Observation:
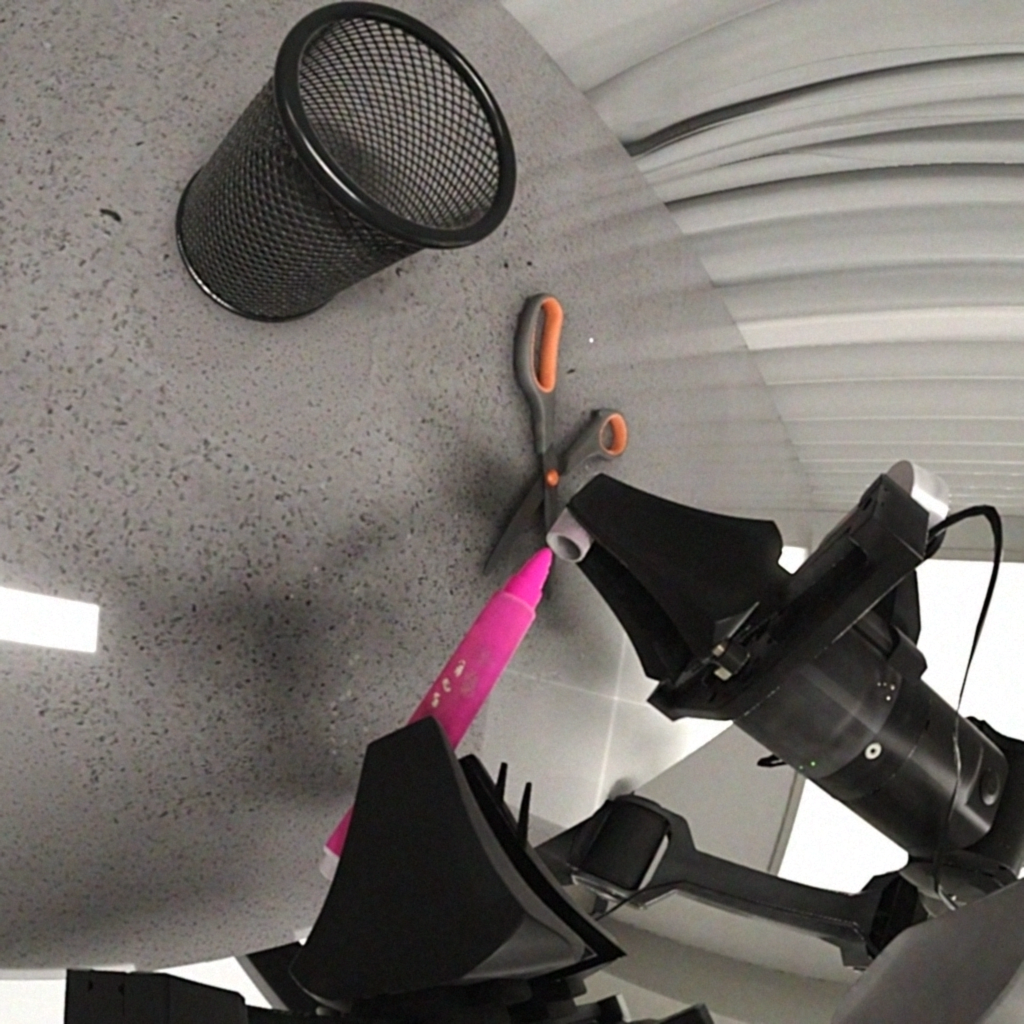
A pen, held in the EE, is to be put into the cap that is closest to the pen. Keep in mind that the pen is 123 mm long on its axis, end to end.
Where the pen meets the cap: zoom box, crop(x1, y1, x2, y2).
crop(460, 490, 620, 650)
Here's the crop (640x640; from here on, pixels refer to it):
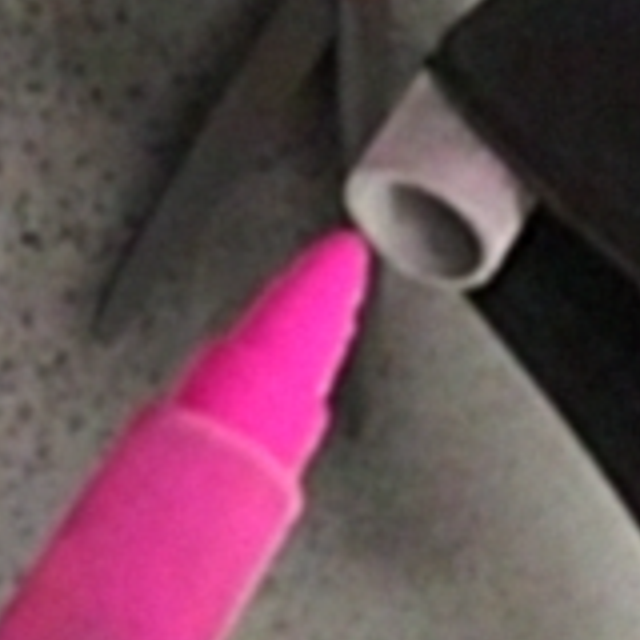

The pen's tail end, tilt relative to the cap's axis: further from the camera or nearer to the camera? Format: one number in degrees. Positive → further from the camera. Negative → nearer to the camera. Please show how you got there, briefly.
If it were straight, the pen would be seen about 59° from end-on
It's seen about 57° from end-on
Its tail end leans 59 - 57 = 2° nearer to the camera, so its leading end points further from the camera
=> -2

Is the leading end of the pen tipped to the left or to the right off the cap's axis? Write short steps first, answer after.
Leading end at (354, 236)
30 mm back along its center line: (185, 513)
If it were straight, that would be at (169, 508)
The difference has a component of 15.7 px to the right
At about 12.86 px/mm, that's 15.7 / 12.86 = 1.2 mm
Its tail end leans asin(1.2 / 30) = 2° that way, so its leading end points to the left
=> Left

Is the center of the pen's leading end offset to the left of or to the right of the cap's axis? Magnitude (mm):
4.6 mm left

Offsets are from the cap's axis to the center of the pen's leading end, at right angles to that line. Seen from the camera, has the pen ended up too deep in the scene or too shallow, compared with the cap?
Too shallow

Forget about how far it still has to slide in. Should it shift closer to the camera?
No

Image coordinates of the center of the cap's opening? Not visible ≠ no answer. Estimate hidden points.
(421, 230)

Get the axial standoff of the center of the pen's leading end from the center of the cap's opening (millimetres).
6.7

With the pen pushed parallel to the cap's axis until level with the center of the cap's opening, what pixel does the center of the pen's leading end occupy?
(390, 181)

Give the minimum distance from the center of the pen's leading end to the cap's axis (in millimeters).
6.0
